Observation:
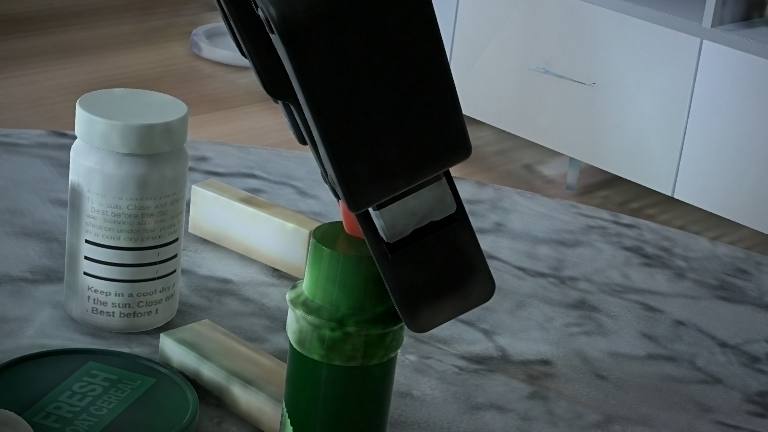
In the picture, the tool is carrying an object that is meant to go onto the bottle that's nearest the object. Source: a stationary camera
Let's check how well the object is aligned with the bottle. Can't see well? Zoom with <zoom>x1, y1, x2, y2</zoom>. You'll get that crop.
<zoom>250, 160, 490, 400</zoom>
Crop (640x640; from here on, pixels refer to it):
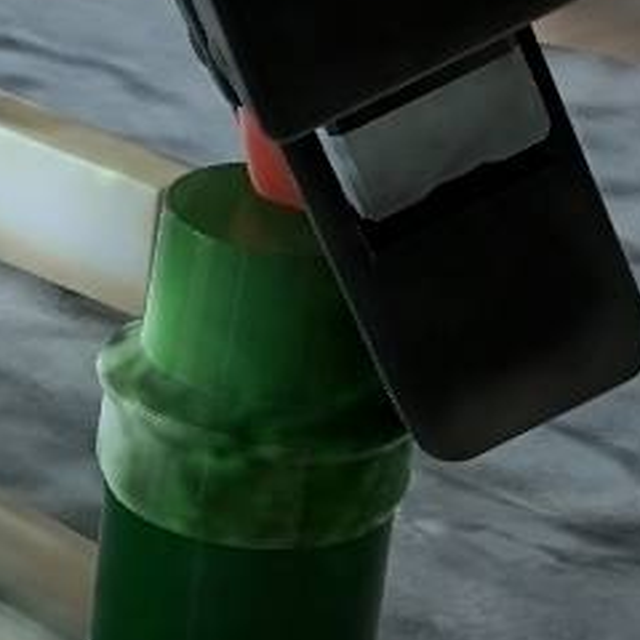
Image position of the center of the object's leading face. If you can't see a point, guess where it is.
(387, 157)
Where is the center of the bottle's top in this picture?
(286, 207)
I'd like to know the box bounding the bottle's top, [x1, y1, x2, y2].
[164, 160, 407, 255]
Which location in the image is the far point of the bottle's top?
(292, 161)
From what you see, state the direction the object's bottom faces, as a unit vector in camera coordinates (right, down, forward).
[0.14, 0.91, 0.39]
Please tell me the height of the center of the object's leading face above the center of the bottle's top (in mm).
3.9
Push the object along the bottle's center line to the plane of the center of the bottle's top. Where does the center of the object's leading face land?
(382, 200)
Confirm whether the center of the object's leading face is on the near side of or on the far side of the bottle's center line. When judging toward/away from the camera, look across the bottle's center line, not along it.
far side
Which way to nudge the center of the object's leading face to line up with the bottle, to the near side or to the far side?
near side
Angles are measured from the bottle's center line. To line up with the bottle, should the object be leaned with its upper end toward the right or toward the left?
Its upper end should be leaned toward the right.
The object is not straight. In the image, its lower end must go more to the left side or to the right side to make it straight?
left
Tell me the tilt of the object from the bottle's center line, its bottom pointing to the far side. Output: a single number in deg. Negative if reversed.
2
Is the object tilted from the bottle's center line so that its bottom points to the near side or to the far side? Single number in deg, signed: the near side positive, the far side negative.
-2
